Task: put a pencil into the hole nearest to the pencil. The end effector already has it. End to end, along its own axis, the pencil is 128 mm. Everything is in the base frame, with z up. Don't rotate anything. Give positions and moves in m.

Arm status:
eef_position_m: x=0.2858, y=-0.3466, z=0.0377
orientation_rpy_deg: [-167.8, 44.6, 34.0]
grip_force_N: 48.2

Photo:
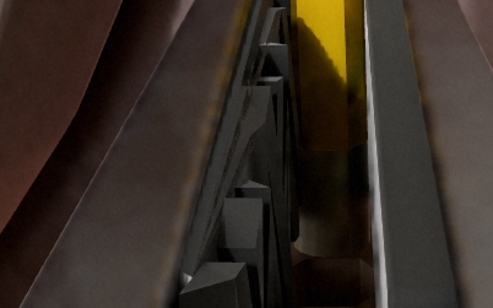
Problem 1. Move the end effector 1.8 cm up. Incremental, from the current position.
x=0.0000, y=0.0000, z=0.0180
